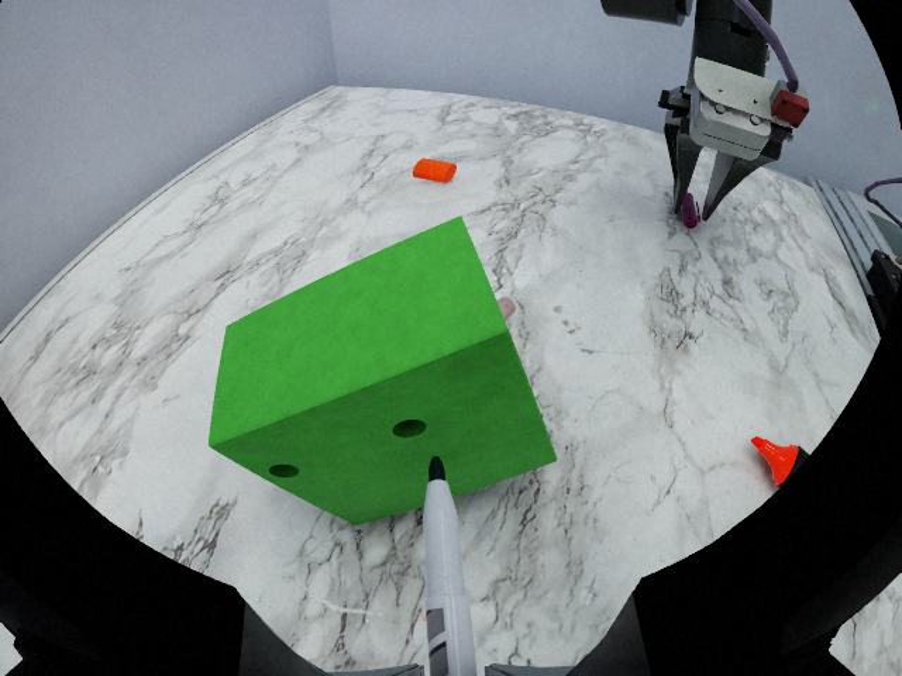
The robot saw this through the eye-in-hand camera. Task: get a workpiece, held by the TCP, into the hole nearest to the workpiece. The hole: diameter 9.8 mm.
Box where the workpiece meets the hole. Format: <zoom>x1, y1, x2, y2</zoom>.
<zoom>340, 390, 520, 570</zoom>
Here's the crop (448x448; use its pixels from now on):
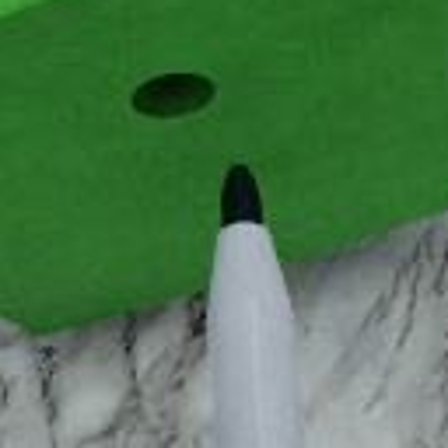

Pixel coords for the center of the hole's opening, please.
(173, 96)

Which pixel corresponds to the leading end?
(238, 164)

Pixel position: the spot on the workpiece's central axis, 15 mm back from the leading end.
(247, 285)

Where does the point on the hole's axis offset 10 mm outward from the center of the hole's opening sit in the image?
(187, 173)

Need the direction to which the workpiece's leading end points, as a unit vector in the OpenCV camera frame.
[-0.08, -0.69, 0.71]

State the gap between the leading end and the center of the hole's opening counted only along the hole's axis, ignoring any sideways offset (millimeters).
9.2

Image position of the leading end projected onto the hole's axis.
(186, 167)

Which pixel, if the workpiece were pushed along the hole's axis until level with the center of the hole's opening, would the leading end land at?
(223, 94)

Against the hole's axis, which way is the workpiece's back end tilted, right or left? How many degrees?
7° left

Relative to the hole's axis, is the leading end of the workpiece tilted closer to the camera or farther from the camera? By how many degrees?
4° farther

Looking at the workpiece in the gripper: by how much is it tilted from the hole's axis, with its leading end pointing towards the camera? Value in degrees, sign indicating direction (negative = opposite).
-4

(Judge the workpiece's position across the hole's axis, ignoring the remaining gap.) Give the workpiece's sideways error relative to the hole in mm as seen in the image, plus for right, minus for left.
+5.7 mm
